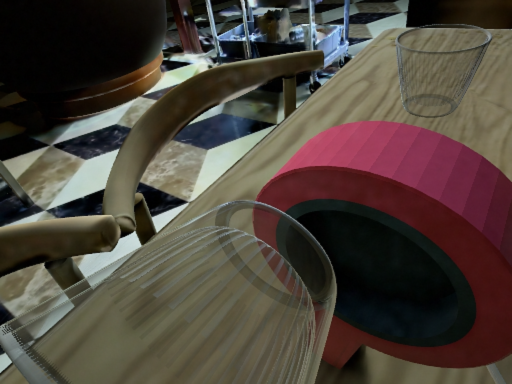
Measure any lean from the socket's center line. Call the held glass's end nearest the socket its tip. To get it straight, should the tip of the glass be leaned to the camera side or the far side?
Lean it 2° to the camera side.
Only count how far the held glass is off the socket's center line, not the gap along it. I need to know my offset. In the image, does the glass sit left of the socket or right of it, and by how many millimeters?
Left of it, 32.2 mm
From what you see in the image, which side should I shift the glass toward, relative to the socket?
The right
